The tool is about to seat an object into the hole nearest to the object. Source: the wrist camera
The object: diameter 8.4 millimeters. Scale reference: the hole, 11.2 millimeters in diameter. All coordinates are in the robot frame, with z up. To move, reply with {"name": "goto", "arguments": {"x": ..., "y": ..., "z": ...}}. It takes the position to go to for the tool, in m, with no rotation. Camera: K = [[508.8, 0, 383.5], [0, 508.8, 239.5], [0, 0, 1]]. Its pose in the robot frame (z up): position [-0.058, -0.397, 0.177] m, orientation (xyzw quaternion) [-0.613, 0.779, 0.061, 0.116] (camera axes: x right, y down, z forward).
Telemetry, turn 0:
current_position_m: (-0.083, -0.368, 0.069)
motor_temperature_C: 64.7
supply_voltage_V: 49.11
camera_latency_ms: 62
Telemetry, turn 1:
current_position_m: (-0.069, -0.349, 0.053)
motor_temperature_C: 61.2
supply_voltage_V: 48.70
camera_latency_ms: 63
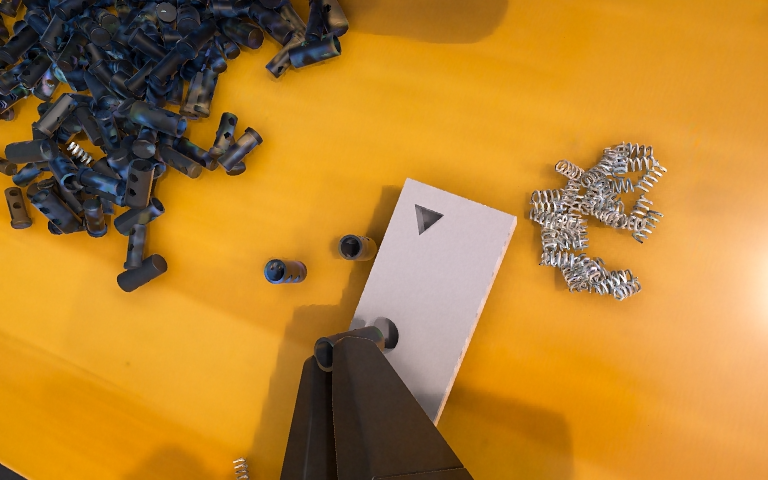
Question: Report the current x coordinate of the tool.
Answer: -0.069 m

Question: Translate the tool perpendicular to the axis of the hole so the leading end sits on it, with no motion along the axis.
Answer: {"name": "goto", "arguments": {"x": -0.069, "y": -0.347, "z": 0.053}}
